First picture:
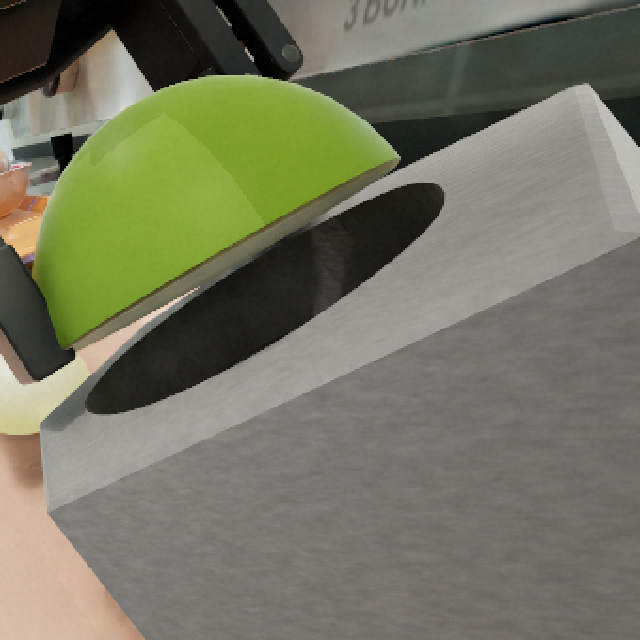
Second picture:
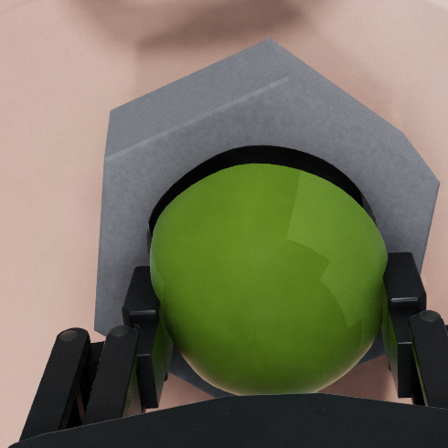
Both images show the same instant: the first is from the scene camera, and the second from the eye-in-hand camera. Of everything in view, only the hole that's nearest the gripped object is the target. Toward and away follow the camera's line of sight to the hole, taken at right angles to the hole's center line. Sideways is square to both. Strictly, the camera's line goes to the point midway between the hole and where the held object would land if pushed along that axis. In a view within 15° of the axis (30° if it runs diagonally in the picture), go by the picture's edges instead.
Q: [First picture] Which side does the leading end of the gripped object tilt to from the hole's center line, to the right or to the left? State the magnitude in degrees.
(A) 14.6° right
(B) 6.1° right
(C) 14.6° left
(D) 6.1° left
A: D

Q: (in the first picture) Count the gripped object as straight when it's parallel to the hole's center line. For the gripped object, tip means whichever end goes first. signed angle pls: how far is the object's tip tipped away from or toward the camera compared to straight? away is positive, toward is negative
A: -9.4°

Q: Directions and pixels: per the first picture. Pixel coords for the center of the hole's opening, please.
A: (220, 308)

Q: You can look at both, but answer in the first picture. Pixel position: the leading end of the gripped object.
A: (195, 283)

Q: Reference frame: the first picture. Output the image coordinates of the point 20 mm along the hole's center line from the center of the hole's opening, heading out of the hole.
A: (146, 213)

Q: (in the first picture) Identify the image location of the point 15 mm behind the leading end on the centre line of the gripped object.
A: (149, 208)

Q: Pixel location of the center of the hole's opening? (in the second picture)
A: (263, 259)

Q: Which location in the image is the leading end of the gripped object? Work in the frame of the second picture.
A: (268, 272)

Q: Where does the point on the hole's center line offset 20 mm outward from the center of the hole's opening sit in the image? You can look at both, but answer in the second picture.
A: (274, 303)

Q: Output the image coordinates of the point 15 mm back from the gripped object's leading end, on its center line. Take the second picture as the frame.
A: (264, 312)

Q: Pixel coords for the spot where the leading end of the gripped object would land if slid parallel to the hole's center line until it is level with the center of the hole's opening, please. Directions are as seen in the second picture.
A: (265, 260)

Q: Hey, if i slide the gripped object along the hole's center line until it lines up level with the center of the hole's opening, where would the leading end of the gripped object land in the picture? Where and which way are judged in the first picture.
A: (217, 311)
